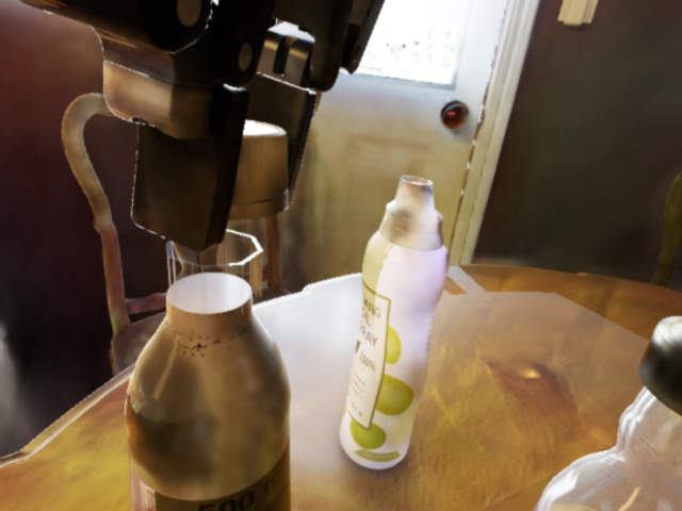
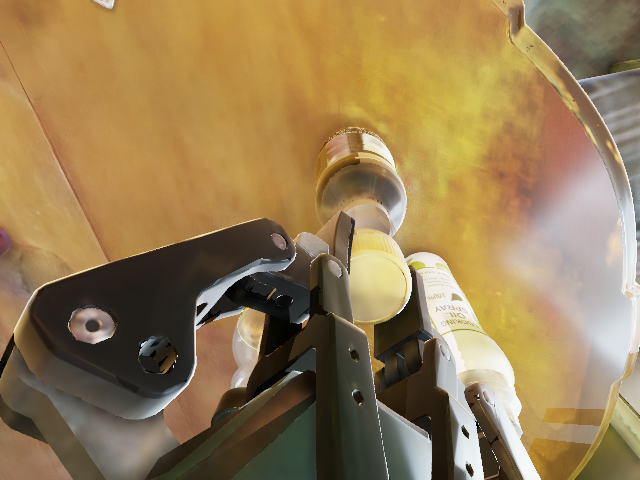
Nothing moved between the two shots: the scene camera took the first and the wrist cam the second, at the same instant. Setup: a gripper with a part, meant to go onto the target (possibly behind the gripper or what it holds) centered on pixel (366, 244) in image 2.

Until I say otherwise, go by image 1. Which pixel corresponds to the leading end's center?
(227, 200)

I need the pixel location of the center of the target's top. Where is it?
(215, 246)

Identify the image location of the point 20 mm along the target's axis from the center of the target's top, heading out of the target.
(213, 180)

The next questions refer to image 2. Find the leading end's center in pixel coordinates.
(362, 265)

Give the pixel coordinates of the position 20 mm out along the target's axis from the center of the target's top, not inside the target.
(370, 264)

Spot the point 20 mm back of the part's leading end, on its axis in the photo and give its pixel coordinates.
(367, 290)

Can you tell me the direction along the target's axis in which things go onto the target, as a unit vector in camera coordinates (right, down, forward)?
[0.05, -0.39, 0.92]

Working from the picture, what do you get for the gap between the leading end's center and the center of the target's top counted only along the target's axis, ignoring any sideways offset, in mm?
15.2 mm

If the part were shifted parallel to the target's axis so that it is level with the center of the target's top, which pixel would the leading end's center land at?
(360, 250)

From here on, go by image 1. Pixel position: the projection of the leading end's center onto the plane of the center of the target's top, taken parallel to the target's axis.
(227, 249)

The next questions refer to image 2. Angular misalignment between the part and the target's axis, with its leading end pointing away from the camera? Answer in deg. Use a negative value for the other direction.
0

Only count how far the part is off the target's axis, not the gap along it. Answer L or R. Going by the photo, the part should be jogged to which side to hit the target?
R

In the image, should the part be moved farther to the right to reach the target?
Yes

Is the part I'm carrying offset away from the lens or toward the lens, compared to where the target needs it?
It's offset away from the lens.

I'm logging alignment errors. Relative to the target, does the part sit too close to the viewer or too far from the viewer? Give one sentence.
It sits too far from the viewer.
